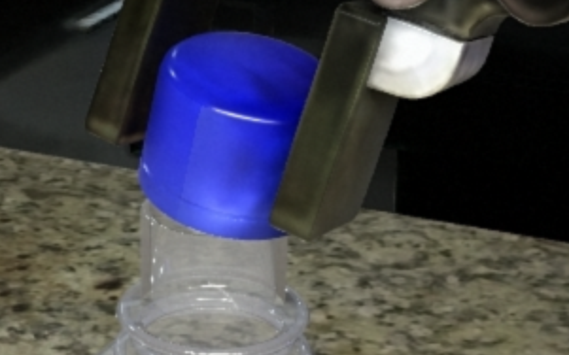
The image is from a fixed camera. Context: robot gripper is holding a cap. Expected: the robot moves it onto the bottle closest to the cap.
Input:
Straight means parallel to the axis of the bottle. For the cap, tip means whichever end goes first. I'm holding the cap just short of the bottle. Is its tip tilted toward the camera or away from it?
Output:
Away from the camera.
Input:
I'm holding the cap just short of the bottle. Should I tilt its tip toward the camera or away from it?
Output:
Toward the camera.
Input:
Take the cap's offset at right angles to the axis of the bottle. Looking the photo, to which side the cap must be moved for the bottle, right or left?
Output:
Left
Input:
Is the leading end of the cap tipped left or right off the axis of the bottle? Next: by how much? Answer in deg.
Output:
9° left
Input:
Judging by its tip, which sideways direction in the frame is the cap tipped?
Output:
Left
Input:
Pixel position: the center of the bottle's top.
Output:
[214, 209]
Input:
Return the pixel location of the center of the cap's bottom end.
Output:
[227, 188]
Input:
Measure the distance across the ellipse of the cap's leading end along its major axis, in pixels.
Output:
183
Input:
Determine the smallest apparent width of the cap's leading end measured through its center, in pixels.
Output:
95
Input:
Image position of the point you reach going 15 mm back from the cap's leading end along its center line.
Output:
[244, 111]
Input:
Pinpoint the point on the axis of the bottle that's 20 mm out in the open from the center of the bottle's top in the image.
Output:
[216, 98]
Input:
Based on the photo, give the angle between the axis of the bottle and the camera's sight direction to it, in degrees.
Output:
67
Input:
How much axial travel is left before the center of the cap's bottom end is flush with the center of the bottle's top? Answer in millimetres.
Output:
4.6 mm
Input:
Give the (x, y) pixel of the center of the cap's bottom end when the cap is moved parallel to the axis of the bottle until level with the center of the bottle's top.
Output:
[227, 213]
